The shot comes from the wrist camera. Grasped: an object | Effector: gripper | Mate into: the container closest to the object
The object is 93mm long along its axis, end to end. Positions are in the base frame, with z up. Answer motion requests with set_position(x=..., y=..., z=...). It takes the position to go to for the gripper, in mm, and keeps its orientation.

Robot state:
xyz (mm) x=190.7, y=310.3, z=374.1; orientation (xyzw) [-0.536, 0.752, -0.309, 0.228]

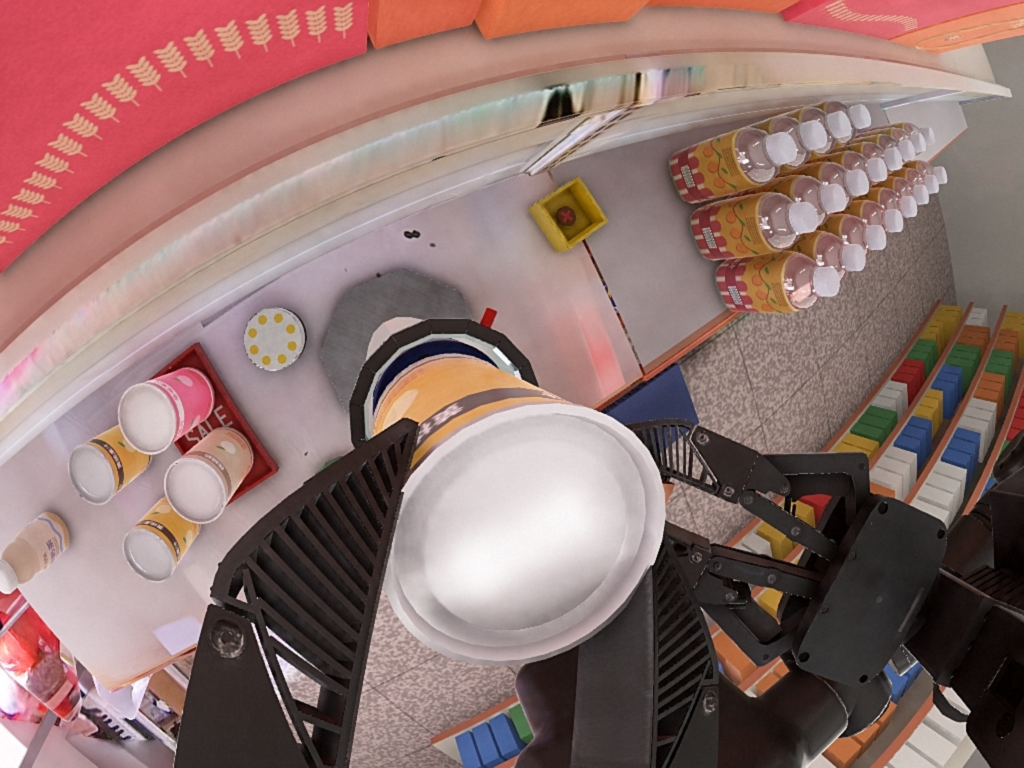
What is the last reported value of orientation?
[-0.536, 0.752, -0.309, 0.228]
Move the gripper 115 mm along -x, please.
set_position(x=75.7, y=310.3, z=374.1)
